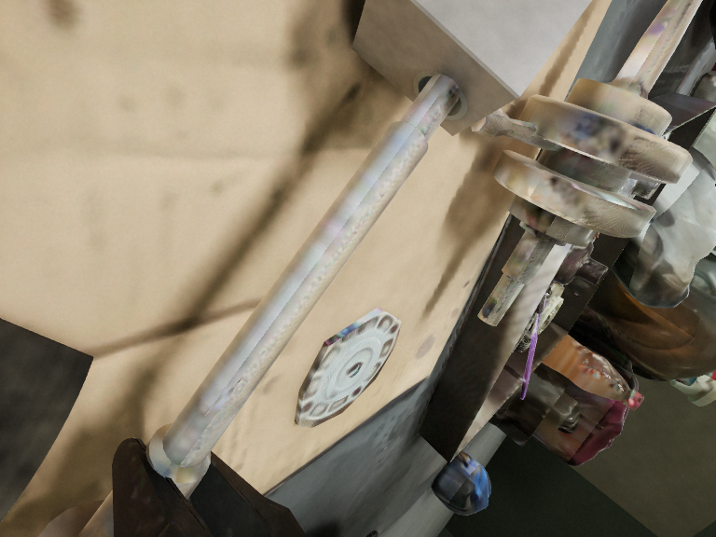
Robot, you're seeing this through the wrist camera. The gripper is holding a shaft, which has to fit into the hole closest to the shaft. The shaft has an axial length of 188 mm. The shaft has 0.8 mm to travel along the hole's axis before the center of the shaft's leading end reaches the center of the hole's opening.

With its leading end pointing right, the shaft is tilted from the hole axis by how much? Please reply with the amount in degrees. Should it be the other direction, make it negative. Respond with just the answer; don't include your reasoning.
-1

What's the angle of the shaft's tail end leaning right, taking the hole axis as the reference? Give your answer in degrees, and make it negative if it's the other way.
1

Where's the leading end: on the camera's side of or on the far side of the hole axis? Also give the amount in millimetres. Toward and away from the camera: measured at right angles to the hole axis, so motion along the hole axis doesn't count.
Camera's side, 7.0 mm

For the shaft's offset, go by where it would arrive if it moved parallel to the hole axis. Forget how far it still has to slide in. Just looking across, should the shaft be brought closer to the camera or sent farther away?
farther away

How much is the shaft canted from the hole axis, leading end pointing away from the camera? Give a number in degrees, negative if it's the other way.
1

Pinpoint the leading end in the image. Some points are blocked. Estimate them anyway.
[444, 89]

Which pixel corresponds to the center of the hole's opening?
[439, 97]

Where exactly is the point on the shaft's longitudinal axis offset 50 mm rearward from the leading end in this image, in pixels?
[333, 243]

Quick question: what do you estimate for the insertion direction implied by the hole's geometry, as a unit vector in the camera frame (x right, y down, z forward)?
[0.60, -0.80, 0.00]

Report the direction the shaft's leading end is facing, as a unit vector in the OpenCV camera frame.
[0.58, -0.81, 0.02]

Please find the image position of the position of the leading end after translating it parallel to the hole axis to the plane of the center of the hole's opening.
[445, 86]

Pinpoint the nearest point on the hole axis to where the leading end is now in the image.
[437, 99]
